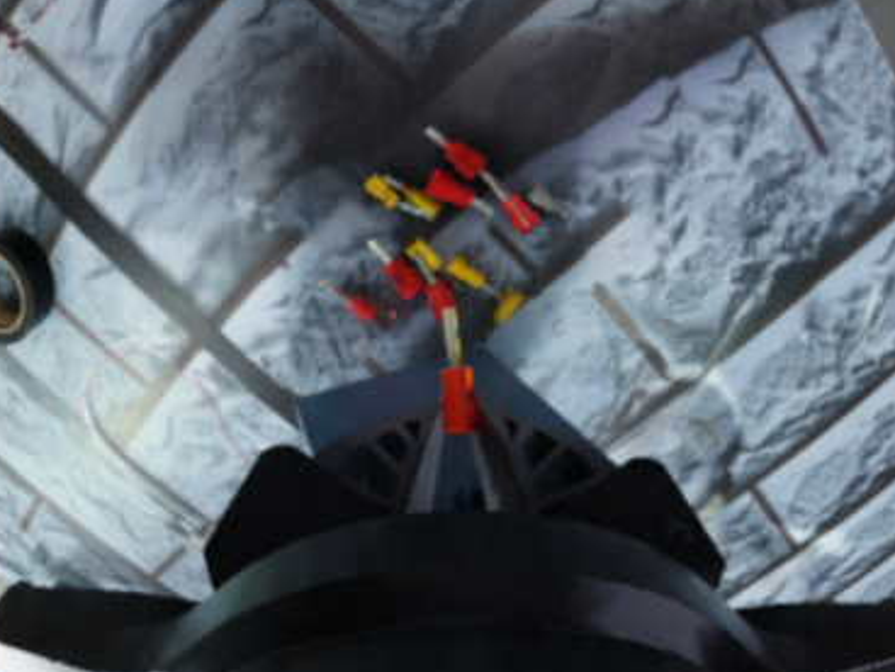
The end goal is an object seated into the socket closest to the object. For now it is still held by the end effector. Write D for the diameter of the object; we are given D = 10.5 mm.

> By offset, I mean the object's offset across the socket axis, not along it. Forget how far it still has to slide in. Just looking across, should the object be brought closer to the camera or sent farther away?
farther away

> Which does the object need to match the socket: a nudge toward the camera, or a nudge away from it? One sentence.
It needs a nudge away from the camera.

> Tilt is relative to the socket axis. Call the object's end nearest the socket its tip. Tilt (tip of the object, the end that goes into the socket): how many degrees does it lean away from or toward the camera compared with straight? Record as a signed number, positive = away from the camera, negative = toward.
-23.7°

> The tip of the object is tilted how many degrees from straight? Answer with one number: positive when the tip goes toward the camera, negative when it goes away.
+23.7°

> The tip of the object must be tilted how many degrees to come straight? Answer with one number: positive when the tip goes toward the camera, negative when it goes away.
-23.7°
